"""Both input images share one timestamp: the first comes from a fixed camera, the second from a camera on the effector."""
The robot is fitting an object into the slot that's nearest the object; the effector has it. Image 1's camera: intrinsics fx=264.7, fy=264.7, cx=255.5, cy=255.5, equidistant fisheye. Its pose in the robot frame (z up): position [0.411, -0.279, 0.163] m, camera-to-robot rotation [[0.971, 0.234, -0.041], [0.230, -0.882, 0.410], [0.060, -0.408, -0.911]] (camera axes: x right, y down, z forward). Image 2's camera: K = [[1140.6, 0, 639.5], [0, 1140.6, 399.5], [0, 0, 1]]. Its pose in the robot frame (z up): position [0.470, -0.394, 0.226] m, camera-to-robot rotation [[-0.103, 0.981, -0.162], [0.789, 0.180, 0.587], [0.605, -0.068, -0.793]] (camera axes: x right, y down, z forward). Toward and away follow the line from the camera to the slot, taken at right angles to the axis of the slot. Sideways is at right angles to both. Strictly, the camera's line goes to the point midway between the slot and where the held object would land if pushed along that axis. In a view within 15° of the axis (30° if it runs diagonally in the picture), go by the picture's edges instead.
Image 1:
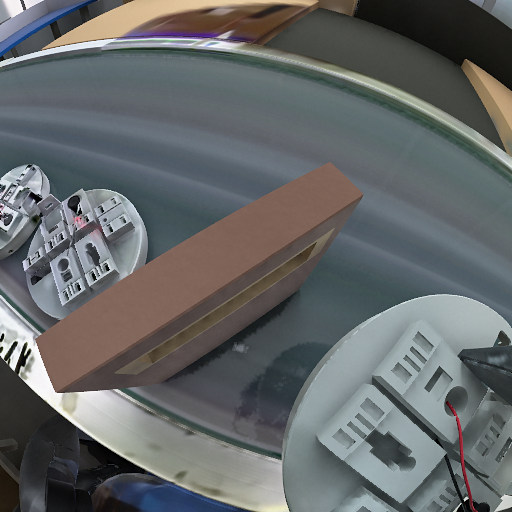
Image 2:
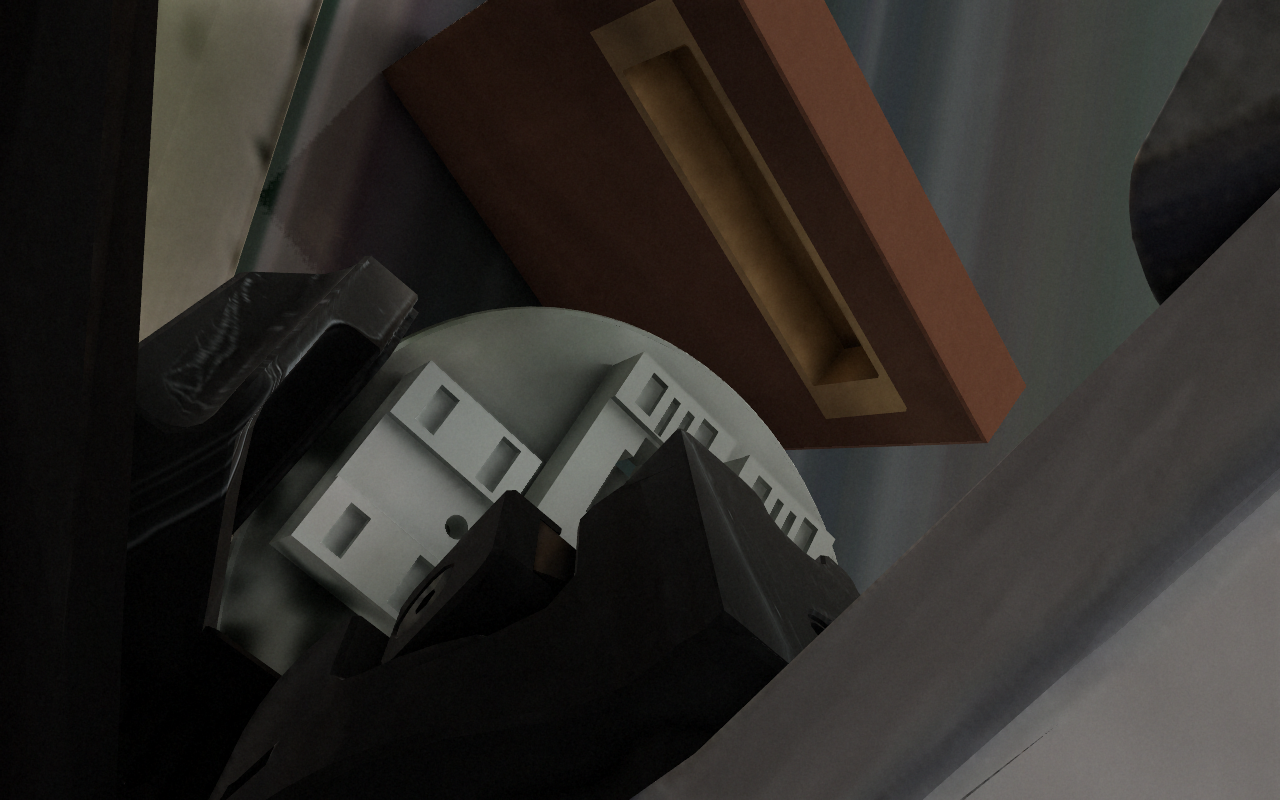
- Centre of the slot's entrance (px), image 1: (233, 305)
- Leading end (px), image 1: (331, 350)
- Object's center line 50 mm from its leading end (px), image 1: (427, 438)
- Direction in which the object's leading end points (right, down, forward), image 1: [-0.69, -0.64, 0.34]
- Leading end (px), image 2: (719, 404)
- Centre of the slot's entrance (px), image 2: (755, 229)
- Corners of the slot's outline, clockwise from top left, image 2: (622, 71), (685, 40), (881, 379), (813, 386)
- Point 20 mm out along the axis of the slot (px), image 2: (693, 292)
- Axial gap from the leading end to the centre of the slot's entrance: 31.8 mm
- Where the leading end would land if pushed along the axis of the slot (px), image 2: (815, 296)
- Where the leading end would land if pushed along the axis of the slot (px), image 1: (272, 275)
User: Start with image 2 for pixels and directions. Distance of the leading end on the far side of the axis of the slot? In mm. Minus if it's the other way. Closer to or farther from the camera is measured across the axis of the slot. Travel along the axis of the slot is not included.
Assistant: +2.3
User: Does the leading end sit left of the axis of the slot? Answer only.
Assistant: No
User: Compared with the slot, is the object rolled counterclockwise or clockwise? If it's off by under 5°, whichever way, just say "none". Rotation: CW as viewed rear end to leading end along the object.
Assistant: Counterclockwise
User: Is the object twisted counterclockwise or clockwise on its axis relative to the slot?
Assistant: Counterclockwise
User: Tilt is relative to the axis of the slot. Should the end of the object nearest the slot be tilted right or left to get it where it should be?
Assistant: right
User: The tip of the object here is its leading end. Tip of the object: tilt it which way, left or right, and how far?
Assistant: 9° to the right
